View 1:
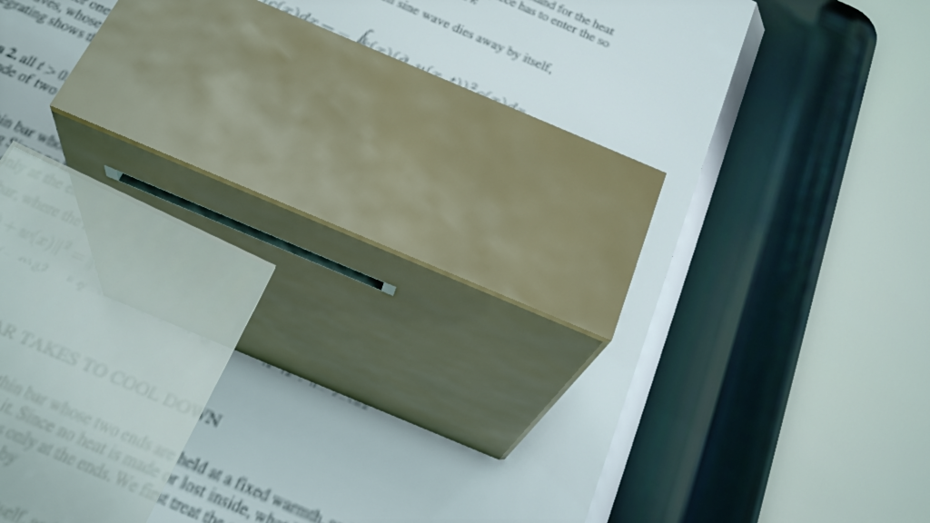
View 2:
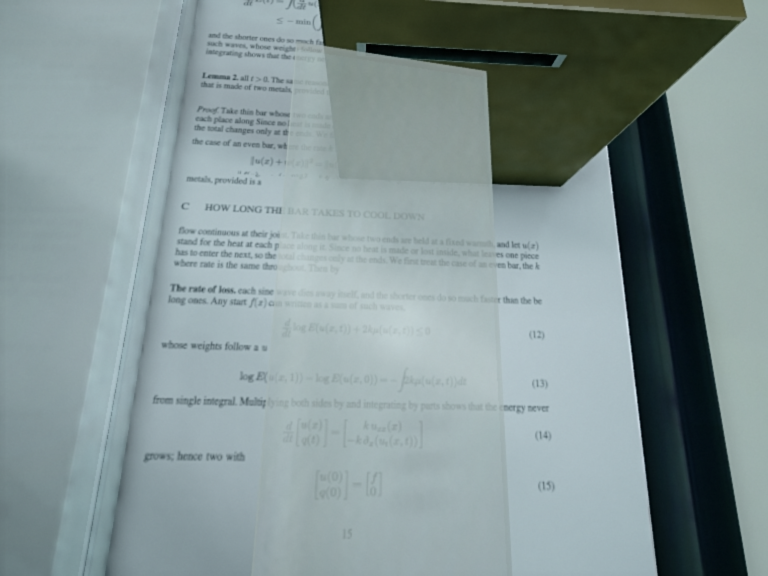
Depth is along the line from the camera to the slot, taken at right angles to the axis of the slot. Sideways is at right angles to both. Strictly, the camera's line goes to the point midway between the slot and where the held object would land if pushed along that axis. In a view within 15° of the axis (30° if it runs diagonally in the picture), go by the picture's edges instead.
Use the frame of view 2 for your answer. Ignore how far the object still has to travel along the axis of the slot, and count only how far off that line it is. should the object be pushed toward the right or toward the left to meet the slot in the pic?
toward the right

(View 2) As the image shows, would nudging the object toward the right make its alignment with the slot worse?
No

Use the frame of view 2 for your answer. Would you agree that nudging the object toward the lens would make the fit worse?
Yes

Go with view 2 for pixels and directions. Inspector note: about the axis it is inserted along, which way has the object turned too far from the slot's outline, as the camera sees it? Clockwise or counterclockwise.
clockwise

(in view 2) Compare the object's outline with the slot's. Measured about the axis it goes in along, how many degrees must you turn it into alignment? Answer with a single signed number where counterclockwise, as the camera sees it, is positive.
+6 degrees
